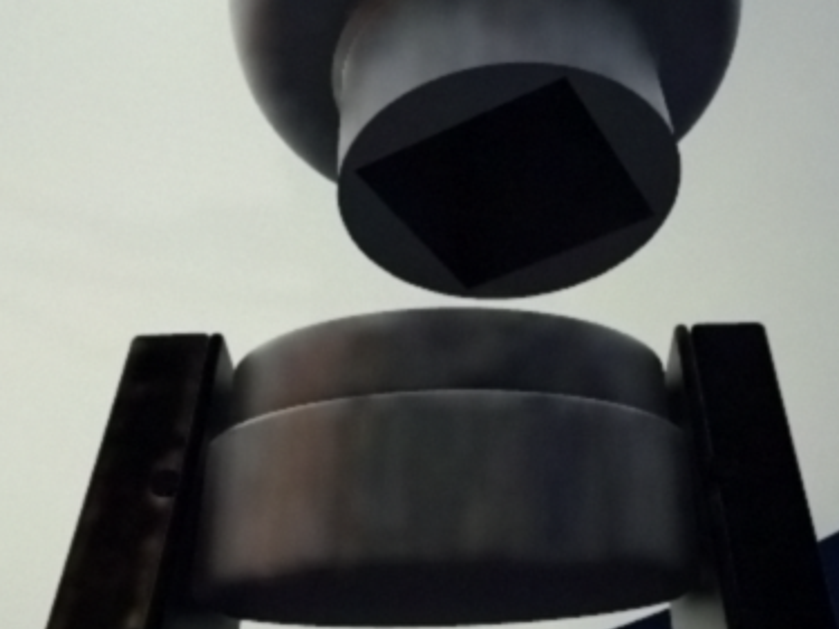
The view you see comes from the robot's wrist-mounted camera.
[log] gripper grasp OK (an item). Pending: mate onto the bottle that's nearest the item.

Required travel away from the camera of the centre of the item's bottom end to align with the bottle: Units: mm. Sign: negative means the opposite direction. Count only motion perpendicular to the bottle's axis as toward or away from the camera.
-6.3
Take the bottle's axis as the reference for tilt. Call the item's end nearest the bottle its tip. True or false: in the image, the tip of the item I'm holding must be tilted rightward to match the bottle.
False
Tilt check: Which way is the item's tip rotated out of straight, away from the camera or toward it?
The tip is rotated 14° toward the camera.
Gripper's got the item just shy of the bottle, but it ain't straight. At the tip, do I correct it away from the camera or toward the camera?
Away
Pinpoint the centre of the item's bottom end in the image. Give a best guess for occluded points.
(452, 387)
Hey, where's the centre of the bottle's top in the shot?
(511, 195)
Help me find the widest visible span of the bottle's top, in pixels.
348 px
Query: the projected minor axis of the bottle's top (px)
236 px
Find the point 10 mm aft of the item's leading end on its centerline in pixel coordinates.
(452, 507)
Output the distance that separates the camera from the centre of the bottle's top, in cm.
9.3 cm
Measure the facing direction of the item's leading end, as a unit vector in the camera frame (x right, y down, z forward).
[-0.04, -0.87, 0.50]
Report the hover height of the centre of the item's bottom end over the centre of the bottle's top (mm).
16.0 mm
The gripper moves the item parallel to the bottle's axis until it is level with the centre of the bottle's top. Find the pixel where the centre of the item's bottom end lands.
(444, 244)
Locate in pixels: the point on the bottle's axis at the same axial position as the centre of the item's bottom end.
(528, 338)
